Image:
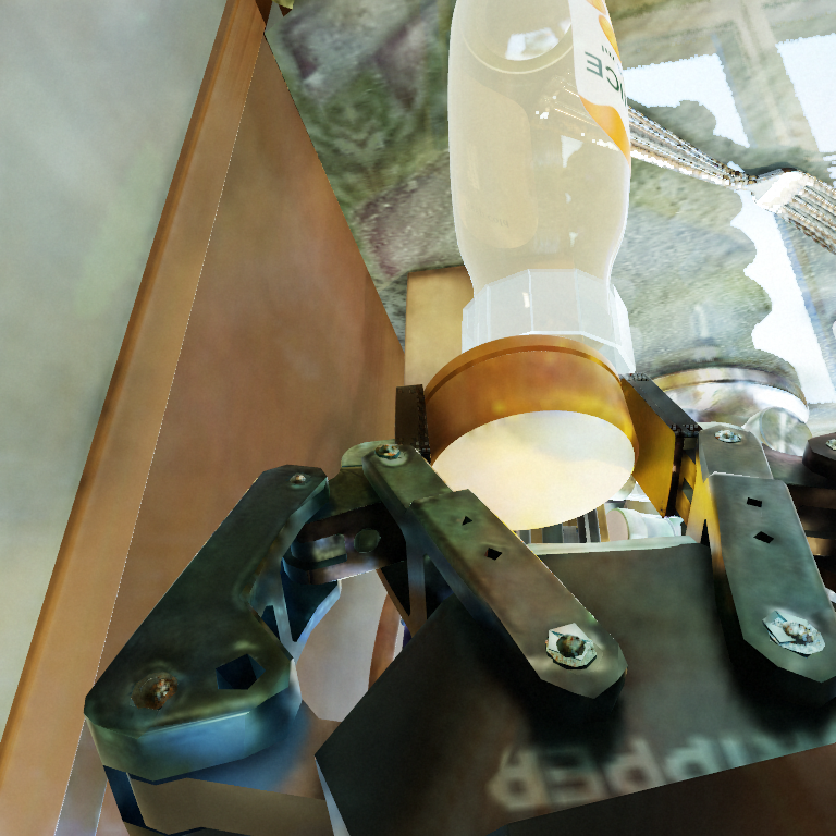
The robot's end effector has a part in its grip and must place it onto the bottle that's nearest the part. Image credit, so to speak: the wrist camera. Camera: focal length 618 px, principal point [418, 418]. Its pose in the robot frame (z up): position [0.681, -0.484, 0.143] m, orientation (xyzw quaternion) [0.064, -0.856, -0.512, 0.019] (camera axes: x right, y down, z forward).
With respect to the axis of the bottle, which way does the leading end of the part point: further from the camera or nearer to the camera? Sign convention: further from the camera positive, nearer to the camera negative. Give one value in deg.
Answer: 13
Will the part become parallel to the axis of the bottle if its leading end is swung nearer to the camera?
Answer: Yes
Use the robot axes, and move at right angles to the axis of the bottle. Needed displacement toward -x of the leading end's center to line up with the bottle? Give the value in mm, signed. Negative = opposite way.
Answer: 9
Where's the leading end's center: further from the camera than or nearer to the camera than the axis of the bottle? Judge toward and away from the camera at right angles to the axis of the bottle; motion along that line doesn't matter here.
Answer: Nearer
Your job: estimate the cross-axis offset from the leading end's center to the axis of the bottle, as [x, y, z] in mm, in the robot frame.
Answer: [-8.6, 1.0, 0.0]
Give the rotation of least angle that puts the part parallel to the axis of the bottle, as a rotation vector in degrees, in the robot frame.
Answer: [-14, 2, 0]
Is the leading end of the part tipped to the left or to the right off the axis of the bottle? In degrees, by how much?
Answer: 7 deg left
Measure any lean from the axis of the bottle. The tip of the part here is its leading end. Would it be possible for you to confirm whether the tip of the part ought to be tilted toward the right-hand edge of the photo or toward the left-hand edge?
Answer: It ought to be tilted toward the right-hand edge.
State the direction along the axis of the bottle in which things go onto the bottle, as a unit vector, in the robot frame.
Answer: [0.00, 0.00, -1.00]
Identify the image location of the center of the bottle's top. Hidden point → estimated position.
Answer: [545, 381]
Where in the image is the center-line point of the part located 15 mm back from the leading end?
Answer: [526, 449]
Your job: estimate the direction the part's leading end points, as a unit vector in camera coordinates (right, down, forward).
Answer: [-0.04, -0.74, 0.67]
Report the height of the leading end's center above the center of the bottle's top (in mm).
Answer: 10
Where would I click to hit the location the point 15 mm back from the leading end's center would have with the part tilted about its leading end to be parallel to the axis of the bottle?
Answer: [520, 457]
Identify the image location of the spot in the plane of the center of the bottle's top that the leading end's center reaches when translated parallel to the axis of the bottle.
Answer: [516, 376]
